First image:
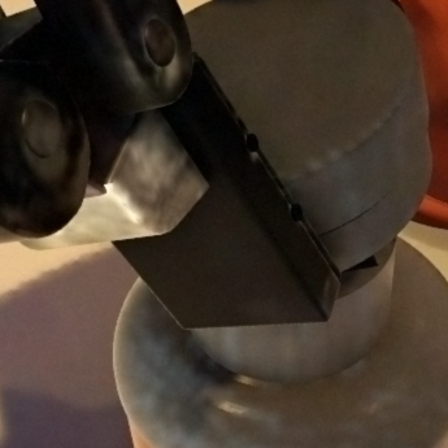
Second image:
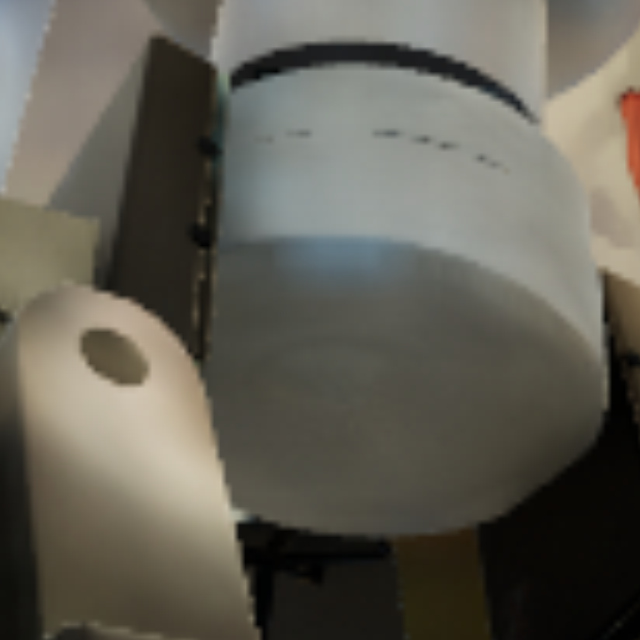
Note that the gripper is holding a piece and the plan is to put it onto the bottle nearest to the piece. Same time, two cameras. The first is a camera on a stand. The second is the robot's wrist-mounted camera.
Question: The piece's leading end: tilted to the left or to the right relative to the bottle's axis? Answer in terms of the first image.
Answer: Right
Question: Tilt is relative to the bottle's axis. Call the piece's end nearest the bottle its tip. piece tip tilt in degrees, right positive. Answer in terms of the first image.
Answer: 12
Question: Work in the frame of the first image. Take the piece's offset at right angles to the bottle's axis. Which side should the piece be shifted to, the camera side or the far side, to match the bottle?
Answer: The camera side, 0.8 mm.
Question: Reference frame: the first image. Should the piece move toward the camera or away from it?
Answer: toward
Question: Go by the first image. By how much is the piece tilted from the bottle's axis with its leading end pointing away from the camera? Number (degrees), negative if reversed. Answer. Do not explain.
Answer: +3
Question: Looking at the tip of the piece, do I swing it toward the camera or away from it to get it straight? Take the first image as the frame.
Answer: Toward
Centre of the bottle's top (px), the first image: (283,227)
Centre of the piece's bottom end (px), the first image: (285,179)
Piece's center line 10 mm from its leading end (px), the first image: (268,127)
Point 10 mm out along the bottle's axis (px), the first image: (282,175)
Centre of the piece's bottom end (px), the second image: (369,233)
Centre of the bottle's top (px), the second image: (369,149)
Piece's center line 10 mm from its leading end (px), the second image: (360,321)
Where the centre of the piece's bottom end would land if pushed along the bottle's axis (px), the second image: (376,153)
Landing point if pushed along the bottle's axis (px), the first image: (286,223)
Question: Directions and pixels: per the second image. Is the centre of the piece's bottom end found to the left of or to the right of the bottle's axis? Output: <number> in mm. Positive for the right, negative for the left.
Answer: +0.7
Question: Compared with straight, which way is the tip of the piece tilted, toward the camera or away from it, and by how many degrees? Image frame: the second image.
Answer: Away from the camera, 12°
